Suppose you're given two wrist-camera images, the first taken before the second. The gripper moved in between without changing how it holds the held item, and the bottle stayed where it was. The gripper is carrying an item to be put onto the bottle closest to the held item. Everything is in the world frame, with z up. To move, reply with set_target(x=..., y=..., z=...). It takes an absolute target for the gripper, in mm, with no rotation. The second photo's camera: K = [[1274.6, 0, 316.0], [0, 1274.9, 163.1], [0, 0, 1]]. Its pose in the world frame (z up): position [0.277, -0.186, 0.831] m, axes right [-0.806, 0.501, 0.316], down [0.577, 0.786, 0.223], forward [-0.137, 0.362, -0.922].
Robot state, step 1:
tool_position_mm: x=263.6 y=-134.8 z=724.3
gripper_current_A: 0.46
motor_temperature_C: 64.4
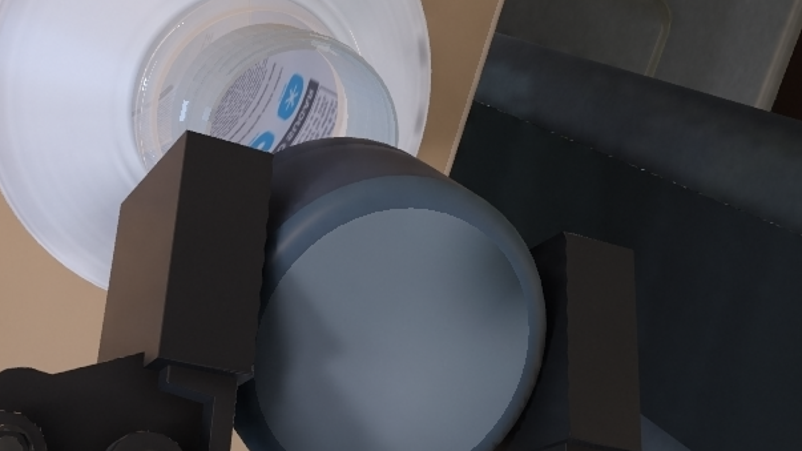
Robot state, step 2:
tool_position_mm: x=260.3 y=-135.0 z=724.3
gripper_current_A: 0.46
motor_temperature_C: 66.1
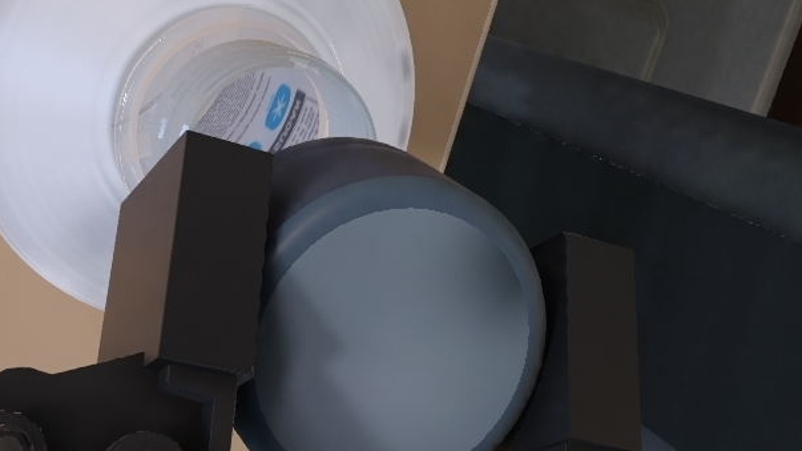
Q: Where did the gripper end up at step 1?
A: x=263.6 y=-134.8 z=724.3
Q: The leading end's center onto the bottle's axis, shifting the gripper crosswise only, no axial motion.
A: set_target(x=254.6, y=-139.7, z=724.3)
